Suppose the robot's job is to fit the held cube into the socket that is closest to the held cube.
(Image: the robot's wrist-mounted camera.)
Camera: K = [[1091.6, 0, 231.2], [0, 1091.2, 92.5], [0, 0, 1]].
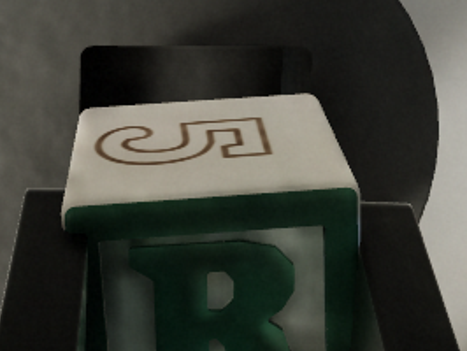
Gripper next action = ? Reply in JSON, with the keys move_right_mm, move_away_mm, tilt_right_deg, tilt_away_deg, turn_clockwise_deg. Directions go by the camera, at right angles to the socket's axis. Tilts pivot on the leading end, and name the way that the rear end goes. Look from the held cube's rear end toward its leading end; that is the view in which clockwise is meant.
{"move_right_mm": 1.1, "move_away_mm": -3.0, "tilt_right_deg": 6, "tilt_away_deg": 0, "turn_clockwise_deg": 5}

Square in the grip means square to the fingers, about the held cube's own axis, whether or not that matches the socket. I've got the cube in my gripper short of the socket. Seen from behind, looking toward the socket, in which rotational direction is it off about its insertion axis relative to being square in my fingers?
Counter-clockwise

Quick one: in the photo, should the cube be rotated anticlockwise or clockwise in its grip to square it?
It should be rotated clockwise in its grip.

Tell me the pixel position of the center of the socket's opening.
(194, 155)

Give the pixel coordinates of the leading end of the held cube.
(204, 207)

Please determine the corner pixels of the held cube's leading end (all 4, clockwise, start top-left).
(76, 106), (317, 90), (323, 301), (97, 318)

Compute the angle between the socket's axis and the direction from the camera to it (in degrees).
21 deg

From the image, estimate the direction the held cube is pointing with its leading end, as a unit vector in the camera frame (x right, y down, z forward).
[-0.06, -0.31, 0.95]

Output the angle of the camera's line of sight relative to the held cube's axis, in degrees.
24 deg

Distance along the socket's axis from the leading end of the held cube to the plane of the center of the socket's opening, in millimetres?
11.4 mm

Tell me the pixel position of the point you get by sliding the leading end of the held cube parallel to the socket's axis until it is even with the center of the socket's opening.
(193, 177)

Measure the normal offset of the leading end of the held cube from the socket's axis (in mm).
3.2 mm
